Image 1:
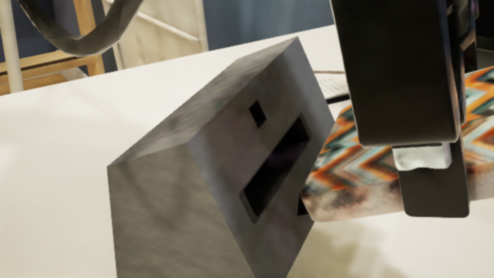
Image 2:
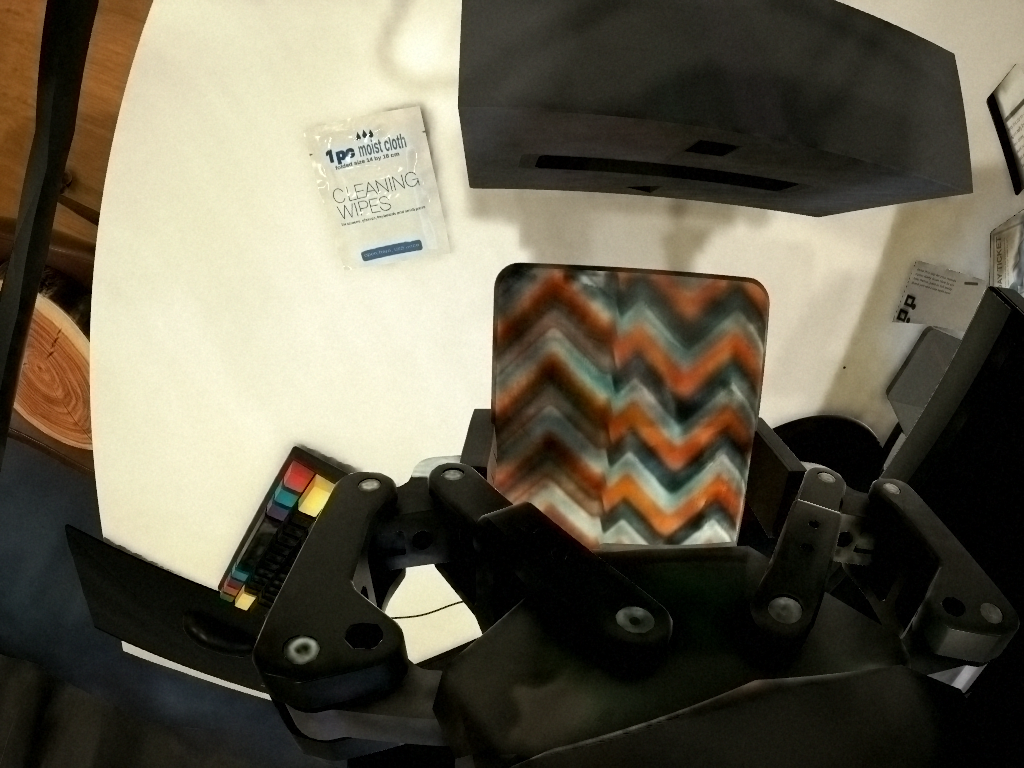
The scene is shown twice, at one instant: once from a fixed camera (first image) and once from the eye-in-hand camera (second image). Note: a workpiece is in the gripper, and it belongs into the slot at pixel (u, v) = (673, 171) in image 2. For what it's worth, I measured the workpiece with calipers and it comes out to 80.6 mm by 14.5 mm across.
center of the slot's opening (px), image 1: [280, 161]
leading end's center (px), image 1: [326, 159]
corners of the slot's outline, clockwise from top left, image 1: [299, 115], [310, 139], [257, 218], [243, 190]
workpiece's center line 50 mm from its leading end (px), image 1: [434, 136]
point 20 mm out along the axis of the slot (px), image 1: [315, 153]
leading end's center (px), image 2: [636, 268]
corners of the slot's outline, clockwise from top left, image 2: [539, 155], [801, 184], [776, 191], [534, 167]
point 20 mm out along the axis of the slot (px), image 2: [674, 237]
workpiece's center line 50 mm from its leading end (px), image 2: [625, 437]
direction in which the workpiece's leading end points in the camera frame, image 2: [0.03, -0.98, -0.19]
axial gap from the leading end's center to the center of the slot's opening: 29.9 mm
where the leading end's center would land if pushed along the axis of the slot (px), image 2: [636, 167]
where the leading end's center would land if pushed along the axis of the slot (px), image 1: [272, 172]
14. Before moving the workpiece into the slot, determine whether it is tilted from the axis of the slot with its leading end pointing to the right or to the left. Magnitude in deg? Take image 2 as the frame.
right, 1°
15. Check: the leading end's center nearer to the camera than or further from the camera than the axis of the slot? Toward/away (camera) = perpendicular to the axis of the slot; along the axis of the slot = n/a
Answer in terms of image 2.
nearer
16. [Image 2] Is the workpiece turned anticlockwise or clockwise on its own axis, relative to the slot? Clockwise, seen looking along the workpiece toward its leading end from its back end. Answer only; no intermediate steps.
anticlockwise
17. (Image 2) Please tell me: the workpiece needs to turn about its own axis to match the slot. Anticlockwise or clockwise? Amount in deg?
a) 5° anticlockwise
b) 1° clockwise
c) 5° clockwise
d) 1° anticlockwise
c
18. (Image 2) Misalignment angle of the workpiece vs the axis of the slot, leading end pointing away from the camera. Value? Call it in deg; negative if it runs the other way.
-1
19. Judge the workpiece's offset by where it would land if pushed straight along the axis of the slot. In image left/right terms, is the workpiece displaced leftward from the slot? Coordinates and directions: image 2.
Yes
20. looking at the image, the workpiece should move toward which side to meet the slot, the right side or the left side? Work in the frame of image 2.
the right side
